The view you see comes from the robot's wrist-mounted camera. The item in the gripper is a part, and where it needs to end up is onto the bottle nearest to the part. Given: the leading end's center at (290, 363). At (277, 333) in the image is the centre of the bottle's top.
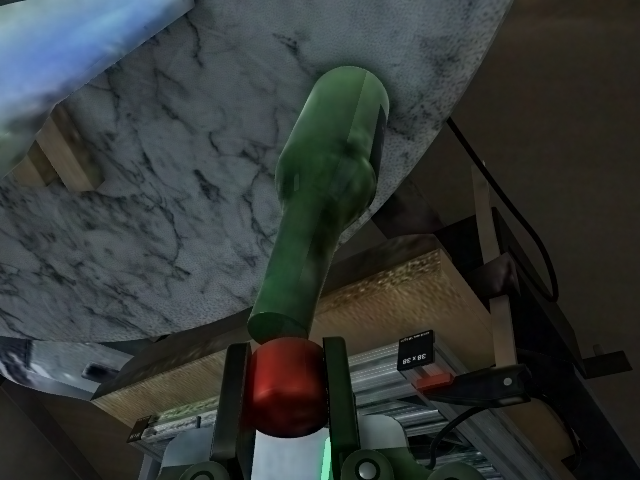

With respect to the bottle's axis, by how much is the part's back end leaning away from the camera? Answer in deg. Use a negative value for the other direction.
-8

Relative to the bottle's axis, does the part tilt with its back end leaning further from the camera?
no

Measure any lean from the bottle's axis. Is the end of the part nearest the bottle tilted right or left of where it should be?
left

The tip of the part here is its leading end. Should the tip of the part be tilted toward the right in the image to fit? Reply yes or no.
yes

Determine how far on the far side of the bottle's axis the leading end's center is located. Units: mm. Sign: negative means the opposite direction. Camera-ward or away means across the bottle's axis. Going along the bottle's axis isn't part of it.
-2.2

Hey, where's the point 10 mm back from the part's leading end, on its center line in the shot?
(290, 390)

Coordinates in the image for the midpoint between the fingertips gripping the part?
(289, 358)

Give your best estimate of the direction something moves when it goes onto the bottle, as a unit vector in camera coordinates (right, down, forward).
[0.18, -0.65, 0.74]

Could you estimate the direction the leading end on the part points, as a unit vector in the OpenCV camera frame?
[-0.06, -0.59, 0.80]

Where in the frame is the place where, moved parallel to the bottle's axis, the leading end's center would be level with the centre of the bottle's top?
(297, 335)

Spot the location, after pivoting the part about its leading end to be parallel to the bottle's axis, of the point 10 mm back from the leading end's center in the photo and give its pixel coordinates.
(282, 391)
